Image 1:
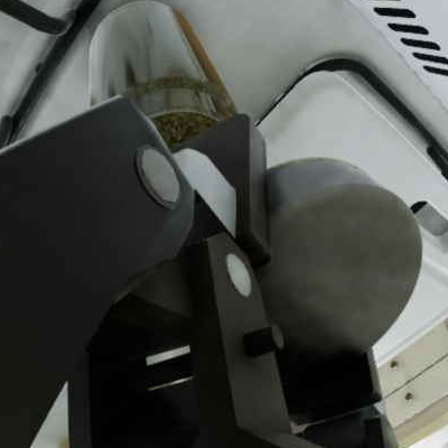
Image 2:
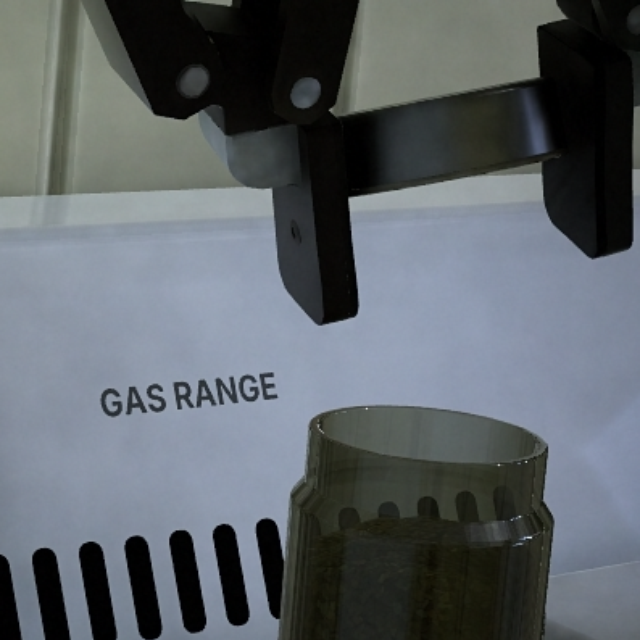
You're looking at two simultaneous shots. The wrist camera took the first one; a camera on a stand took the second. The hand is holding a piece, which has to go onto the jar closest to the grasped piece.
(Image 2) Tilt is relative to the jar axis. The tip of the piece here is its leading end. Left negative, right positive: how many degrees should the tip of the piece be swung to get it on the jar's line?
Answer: -16°
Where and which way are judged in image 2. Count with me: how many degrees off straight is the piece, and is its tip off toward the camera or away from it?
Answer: 6 degrees, toward the camera.
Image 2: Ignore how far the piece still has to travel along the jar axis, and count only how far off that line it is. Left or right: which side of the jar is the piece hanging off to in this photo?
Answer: left
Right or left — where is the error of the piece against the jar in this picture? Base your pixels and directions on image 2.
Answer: Left
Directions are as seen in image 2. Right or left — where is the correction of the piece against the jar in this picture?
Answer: Right
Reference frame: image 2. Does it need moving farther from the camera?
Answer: No.
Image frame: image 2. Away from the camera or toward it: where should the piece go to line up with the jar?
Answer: Toward it
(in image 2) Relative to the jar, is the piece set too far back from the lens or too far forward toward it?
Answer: Too far back from the lens, 18.2 mm.
